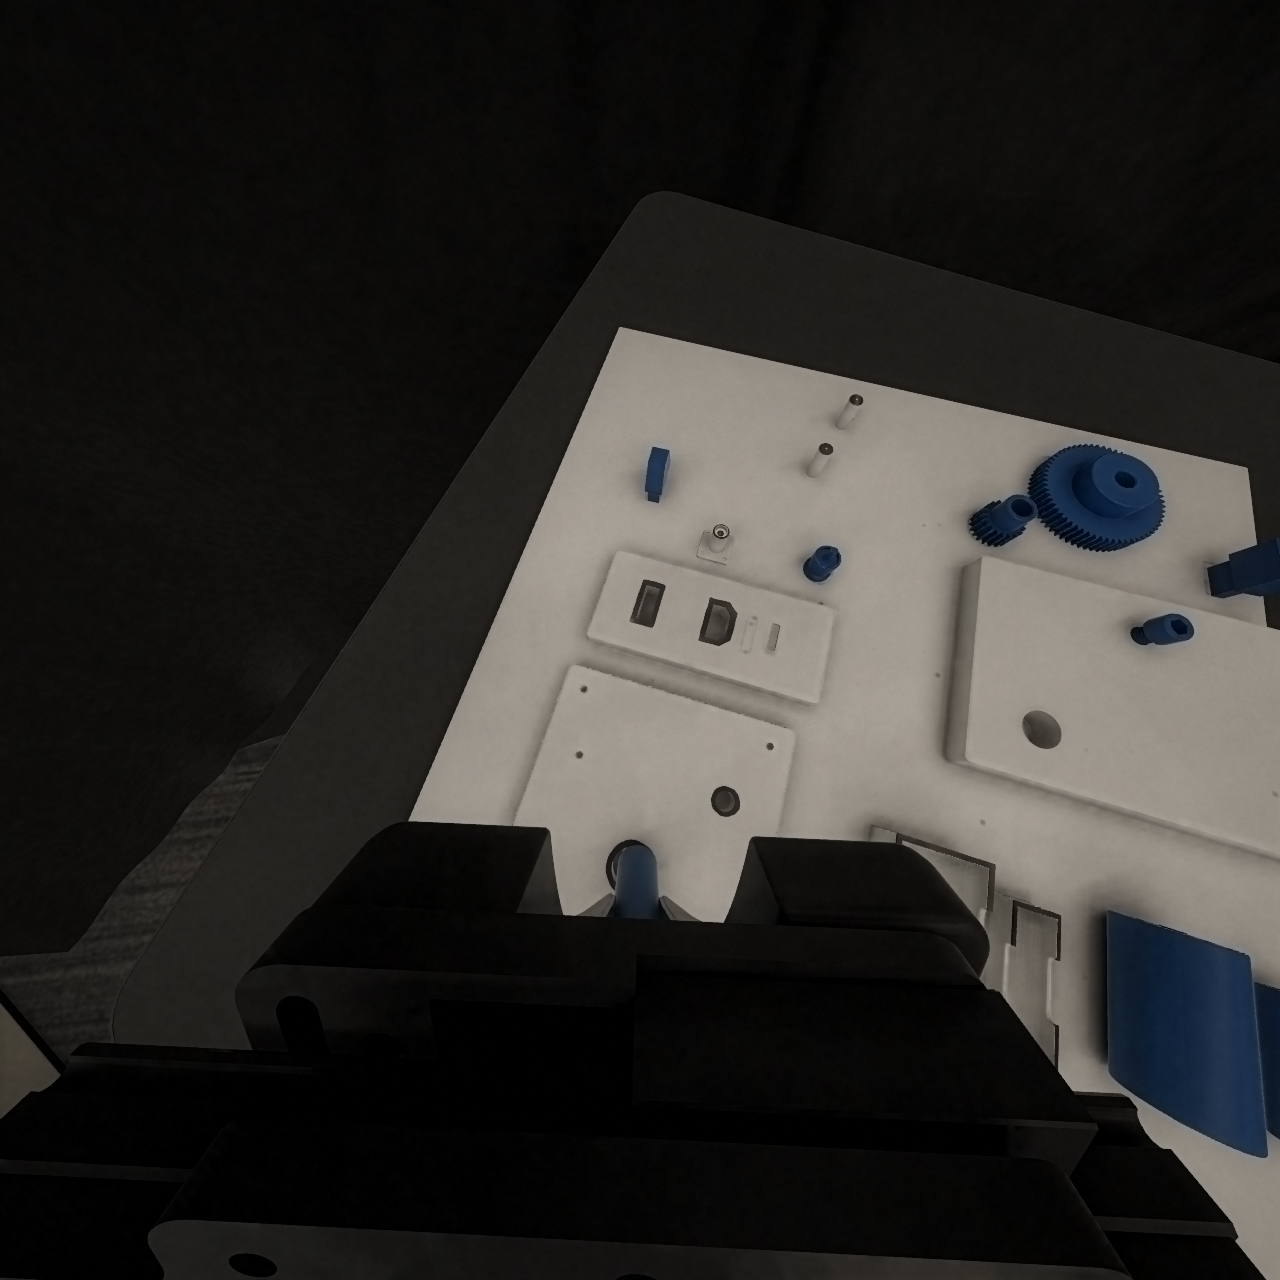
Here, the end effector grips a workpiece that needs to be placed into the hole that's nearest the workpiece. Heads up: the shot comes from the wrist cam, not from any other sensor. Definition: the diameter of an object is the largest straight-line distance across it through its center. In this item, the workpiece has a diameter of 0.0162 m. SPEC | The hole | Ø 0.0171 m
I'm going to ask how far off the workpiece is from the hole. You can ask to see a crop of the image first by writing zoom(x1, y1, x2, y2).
zoom(570, 830, 730, 990)
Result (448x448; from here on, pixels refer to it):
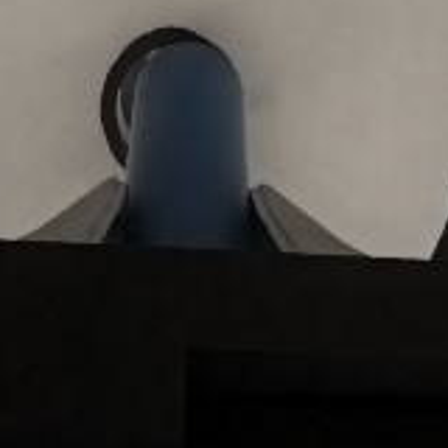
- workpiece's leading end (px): [189, 95]
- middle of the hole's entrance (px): [172, 108]
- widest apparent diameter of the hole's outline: 126 px
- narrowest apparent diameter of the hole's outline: 112 px
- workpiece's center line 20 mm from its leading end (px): [187, 176]
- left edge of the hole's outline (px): [115, 108]
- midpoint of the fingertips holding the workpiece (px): [181, 213]
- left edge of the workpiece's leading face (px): [134, 95]
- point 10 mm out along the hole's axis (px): [170, 126]
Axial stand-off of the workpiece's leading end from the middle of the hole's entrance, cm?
Hard to tell when looking along the axis: roughly 0.00 to 2.00 cm. A side view would settle it.
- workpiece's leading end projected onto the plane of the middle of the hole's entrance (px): [189, 87]
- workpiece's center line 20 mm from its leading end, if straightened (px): [187, 133]
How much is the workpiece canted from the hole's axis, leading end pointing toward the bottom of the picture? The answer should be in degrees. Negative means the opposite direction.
-15.0
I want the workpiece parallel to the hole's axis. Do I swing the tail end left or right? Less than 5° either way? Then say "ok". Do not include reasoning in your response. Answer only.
ok
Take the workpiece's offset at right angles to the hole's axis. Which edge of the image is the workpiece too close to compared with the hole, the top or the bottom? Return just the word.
top
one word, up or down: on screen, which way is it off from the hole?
up
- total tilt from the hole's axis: 15.0°
